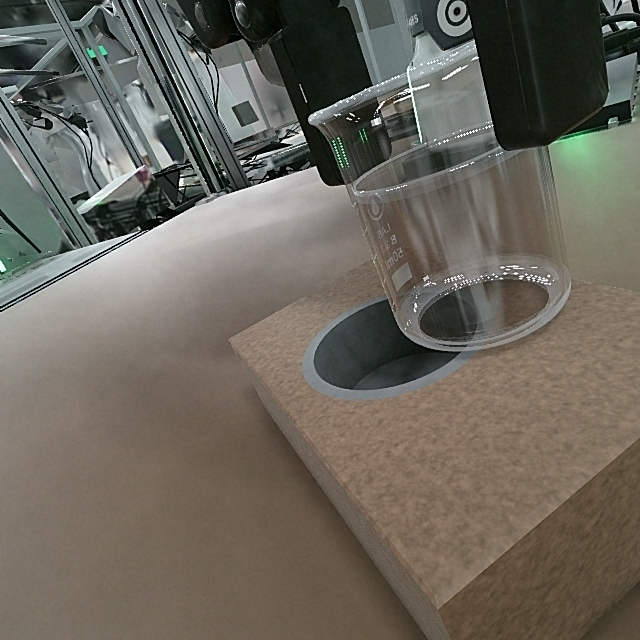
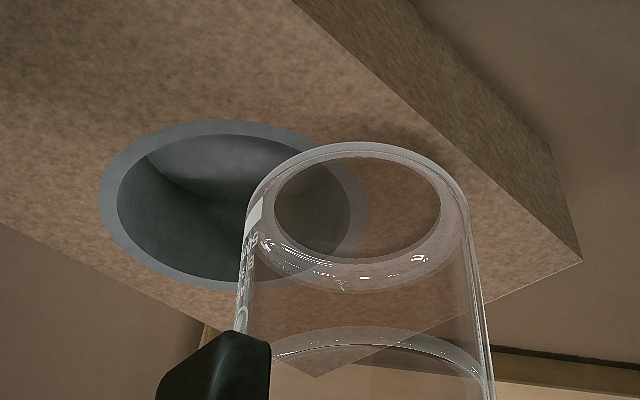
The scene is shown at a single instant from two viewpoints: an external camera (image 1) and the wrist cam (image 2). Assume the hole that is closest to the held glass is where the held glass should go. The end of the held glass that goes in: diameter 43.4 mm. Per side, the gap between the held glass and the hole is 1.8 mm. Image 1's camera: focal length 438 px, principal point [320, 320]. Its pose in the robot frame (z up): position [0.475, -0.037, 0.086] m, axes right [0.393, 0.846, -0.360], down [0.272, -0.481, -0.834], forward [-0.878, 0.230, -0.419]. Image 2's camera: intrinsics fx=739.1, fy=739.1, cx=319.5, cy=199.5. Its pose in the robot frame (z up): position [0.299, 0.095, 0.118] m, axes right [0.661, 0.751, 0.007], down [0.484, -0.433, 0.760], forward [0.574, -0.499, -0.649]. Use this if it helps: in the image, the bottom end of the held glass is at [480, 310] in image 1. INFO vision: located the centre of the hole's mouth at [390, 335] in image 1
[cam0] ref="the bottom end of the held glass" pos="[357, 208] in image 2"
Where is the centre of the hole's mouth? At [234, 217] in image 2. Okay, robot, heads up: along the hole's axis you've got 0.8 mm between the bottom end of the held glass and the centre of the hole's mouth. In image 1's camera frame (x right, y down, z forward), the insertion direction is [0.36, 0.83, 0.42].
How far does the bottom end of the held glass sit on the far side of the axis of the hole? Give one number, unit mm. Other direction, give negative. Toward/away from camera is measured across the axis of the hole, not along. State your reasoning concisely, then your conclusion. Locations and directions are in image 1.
Image 1: leading end at [480, 310], hole at [390, 335]
Image 2: leading end at [357, 208], hole at [234, 217]
Let g be the gap along the axis, d the offset away from image 1's camera, and s the offset to the right in image 1
s ≈ 24.9 mm
In image 1 it looks -1.5 mm out along the axis: 0.87 g + 0.5 d - 0.06 s = -1.5
In image 2 it looks -3.7 mm out along the axis: 0.78 g - 0.59 d - 0.21 s = -3.7
Solving: g = 0.8 mm, d = -1.5 mm
So: -1.5

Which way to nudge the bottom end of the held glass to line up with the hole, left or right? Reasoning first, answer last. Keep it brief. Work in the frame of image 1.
Leading end at [480, 310], hole at [390, 335]
Gap along the axis ≈ 0.8 mm
Pushed straight in, it lands at [481, 313]
Its miss has a component of 93.3 px right
Scale that way ≈ 3.75 px/mm
Offset = 93.3 / 3.75 = 24.9 mm
So: Left

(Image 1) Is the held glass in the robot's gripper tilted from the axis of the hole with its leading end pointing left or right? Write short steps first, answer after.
Leading end at [480, 310]
50 mm back along its center line: [427, 119]
If it were straight, that would be at [433, 116]
The difference has a component of 6.5 px left
At about 4.87 px/mm, that's 6.5 / 4.87 = 1.3 mm
Its tail end leans asin(1.3 / 50) = 1° that way, so its leading end points right
So: Right

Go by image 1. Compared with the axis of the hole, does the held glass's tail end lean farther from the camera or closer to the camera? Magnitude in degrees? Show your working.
If it were straight, the held glass would be seen about 60° from end-on
It's seen about 61° from end-on
Its tail end leans 61 - 60 = 1° farther from the camera, so its leading end points closer to the camera
So: Farther, 1°
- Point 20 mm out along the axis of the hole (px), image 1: [368, 273]
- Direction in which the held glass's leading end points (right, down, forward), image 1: [0.38, 0.83, 0.40]
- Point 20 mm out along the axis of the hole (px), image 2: [227, 300]
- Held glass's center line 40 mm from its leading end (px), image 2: [359, 394]
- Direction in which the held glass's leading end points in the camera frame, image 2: [0.02, -0.75, 0.66]
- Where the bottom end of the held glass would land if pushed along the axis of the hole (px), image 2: [357, 205]

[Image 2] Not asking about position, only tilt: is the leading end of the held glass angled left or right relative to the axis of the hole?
Right
